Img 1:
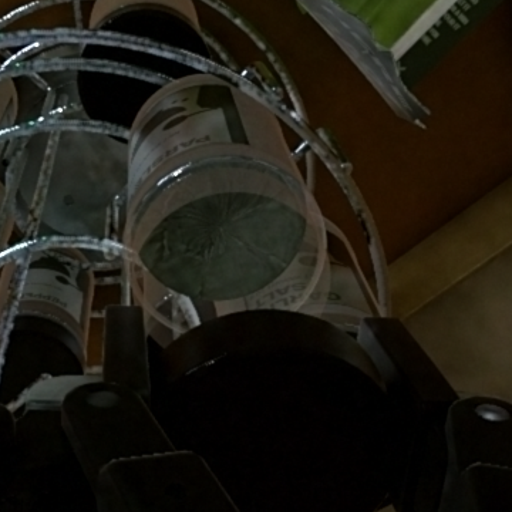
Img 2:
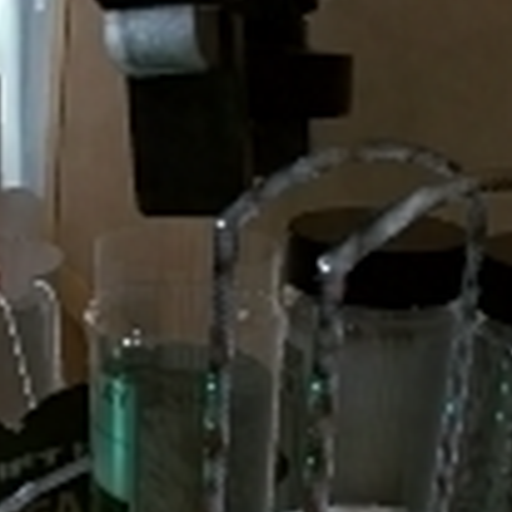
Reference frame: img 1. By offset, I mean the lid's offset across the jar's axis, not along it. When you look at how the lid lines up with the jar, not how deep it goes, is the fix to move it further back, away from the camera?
No

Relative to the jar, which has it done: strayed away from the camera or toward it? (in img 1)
away

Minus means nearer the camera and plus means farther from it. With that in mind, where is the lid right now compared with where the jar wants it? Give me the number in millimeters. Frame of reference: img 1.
+11 mm
